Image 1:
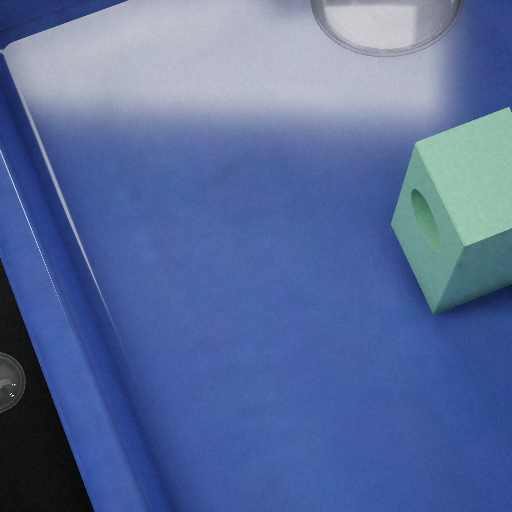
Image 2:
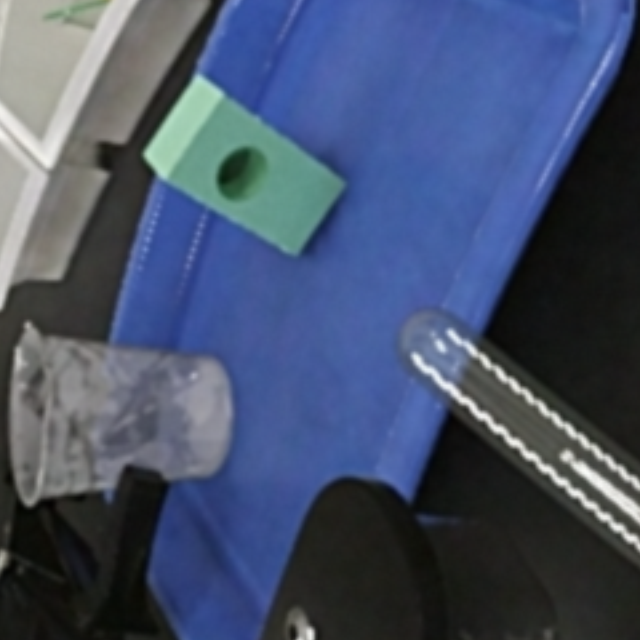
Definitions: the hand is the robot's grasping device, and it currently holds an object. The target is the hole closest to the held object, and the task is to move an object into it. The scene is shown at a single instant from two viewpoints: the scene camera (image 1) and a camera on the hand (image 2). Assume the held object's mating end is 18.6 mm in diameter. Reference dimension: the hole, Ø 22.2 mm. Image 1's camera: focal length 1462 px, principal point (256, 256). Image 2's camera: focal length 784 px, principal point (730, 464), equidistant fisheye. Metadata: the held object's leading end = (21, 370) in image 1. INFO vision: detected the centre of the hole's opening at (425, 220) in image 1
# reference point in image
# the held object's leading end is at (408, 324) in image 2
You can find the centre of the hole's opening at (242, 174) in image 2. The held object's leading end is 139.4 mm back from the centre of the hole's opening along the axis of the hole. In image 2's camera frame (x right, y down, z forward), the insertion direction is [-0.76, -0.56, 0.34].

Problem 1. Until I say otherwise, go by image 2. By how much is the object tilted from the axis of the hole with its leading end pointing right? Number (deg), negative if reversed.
-6
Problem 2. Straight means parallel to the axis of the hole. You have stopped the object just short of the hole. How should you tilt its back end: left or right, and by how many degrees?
Left, 6°
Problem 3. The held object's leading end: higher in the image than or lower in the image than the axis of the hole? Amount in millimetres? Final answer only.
11.8 mm higher
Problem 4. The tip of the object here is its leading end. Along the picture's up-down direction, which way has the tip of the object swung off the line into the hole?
Upward
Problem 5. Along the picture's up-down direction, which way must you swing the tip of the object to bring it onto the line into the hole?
Downward
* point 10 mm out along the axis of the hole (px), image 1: (397, 231)
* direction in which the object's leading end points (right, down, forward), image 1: [0.90, -0.41, -0.15]
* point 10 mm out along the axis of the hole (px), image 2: (251, 182)
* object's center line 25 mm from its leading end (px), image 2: (477, 382)
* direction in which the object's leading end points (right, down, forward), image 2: [-0.79, -0.61, 0.06]
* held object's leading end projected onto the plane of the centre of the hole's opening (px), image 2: (222, 156)
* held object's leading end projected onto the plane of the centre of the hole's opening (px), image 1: (432, 211)
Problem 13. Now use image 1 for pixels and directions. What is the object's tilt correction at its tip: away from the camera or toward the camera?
The tip needs 16° away from the camera.
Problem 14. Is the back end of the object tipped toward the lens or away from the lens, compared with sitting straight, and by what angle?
Away from the lens, 16°
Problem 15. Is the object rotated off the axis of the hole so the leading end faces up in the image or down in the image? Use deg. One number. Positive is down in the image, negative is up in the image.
-3
